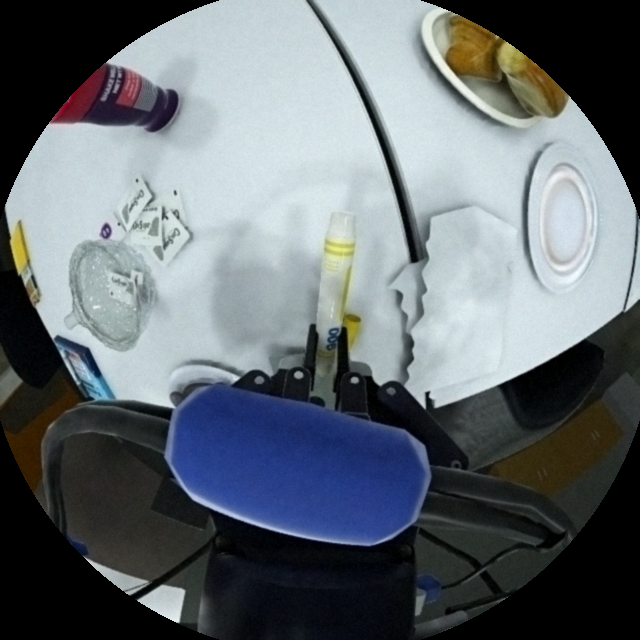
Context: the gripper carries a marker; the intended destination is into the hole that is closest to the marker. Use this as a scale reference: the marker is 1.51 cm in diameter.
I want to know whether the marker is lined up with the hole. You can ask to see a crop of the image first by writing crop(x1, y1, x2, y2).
crop(270, 280, 420, 430)
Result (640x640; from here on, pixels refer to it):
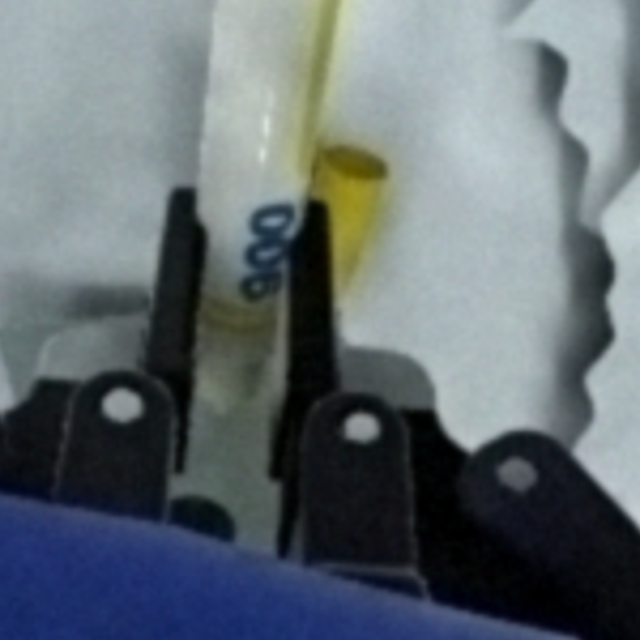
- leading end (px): (222, 409)
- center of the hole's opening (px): (195, 526)
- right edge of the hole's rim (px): (235, 536)
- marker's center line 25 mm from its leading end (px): (237, 304)
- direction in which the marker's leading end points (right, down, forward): [-0.08, 0.81, 0.59]
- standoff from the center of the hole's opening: 31.6 mm
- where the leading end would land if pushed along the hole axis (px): (192, 524)
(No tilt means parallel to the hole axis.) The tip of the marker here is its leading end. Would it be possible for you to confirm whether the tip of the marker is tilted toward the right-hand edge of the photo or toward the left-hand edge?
It is tilted toward the right-hand edge.
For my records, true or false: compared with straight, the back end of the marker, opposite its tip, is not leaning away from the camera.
True
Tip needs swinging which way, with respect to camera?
Toward the camera.
